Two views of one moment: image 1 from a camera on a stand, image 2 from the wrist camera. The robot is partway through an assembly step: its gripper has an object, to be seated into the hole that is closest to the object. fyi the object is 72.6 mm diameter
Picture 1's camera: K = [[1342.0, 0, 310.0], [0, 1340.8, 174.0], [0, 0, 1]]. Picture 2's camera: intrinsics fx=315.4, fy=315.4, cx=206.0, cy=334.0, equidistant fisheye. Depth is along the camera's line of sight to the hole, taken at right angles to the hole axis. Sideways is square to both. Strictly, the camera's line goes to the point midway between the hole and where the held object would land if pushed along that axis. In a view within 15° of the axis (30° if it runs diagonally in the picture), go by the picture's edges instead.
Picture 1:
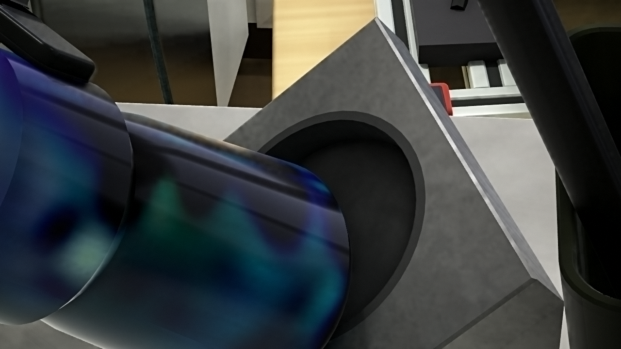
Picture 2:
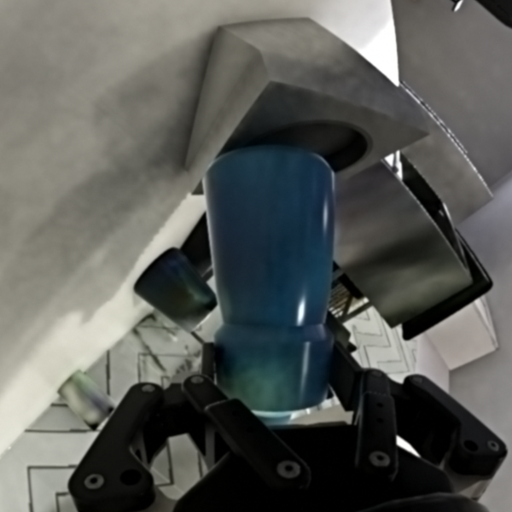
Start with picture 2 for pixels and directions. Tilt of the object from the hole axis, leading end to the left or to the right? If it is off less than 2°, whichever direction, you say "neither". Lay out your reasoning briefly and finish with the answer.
Leading end at [268, 172]
50 mm back along its center line: [272, 259]
If it were straight, that would be at [285, 258]
The difference has a component of 12.7 px to the left
At about 1.88 px/mm, that's 12.7 / 1.88 = 6.8 mm
Its rear end leans asin(6.8 / 50) = 8° that way, so its leading end points to the right
Final answer: Right
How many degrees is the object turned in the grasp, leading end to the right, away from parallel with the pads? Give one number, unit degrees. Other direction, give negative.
0
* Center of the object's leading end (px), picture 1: [262, 281]
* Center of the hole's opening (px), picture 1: [311, 226]
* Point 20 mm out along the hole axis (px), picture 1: [274, 200]
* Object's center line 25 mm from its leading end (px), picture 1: [207, 261]
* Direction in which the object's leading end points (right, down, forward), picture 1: [0.60, 0.29, 0.75]
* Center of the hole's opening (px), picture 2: [304, 157]
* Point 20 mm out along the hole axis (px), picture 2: [312, 188]
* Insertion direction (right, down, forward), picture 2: [-0.14, -0.99, -0.07]
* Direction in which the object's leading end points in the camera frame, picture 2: [-0.02, -0.99, -0.11]
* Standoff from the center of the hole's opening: 6.5 mm
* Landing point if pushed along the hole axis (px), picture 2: [266, 162]
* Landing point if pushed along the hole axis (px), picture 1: [274, 288]
